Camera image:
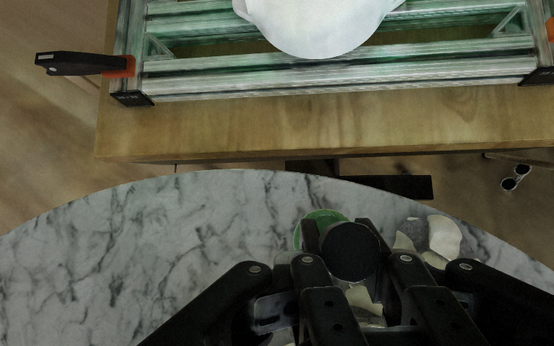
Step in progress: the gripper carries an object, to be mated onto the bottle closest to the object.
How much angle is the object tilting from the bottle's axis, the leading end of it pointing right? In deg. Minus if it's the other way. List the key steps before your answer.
Leading end at (343, 248)
10 mm back along its center line: (348, 251)
If it were straight, that would be at (345, 248)
The difference has a component of 3.0 px right
At about 2.64 px/mm, that's 3.0 / 2.64 = 1.1 mm
Its tail end leans asin(1.1 / 10) = 6° that way, so its leading end points left
Answer: -6
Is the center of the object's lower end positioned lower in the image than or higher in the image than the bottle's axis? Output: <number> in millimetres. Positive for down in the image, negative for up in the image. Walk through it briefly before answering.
Leading end at (343, 248), bottle at (328, 239)
Gap along the axis ≈ 32.8 mm
Pushed straight on, it lands at (339, 247)
Its miss has a component of 7.8 px down in the image
Scale that way ≈ 2.01 px/mm
Offset = 7.8 / 2.01 = 3.9 mm
Answer: 3.9
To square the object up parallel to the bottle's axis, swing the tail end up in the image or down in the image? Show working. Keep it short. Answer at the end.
Leading end at (343, 248)
10 mm back along its center line: (348, 251)
If it were straight, that would be at (345, 248)
The difference has a component of 2.3 px down in the image
At about 2.66 px/mm, that's 2.3 / 2.66 = 0.9 mm
Its tail end leans asin(0.9 / 10) = 5° that way, so its leading end points up in the image
Answer: up
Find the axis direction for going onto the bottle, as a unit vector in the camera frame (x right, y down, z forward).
[0.12, 0.20, 0.97]
